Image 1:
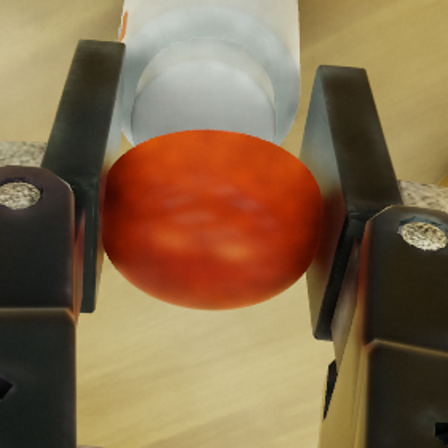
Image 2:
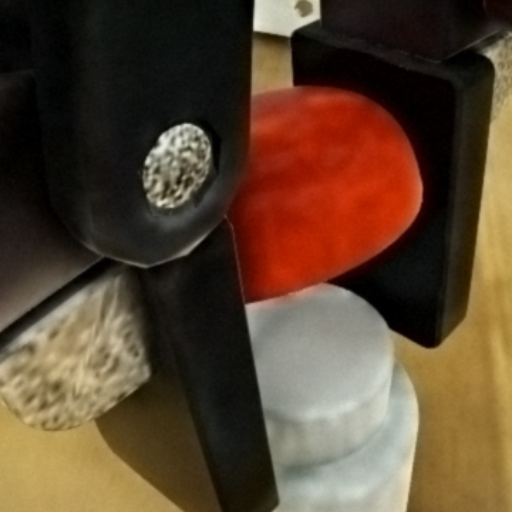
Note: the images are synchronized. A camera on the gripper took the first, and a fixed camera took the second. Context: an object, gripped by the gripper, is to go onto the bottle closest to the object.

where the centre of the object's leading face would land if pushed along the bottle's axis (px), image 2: [277, 341]
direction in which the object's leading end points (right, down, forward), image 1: [0.08, -0.77, 0.63]
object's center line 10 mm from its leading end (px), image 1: [207, 263]

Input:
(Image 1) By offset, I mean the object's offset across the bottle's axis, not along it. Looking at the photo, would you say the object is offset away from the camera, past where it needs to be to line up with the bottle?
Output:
Yes

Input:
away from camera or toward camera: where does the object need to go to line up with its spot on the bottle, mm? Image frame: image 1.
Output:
toward camera, 2.2 mm
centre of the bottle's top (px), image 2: [301, 341]
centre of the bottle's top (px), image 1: [202, 129]

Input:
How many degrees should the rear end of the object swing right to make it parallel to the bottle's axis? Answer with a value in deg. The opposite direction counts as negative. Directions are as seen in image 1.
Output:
0

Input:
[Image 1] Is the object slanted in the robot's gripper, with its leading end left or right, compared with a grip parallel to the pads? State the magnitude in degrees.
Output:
0°
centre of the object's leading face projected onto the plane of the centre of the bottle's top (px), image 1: [213, 143]
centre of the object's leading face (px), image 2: [275, 224]
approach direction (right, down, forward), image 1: [0.07, -0.51, 0.86]
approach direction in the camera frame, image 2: [-0.08, 0.64, 0.76]
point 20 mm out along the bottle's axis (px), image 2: [304, 202]

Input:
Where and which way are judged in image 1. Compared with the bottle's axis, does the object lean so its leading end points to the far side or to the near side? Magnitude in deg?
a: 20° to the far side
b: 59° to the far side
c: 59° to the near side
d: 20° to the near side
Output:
d
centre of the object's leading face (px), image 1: [210, 202]
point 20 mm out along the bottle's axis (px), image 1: [197, 198]
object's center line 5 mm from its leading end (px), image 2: [261, 179]
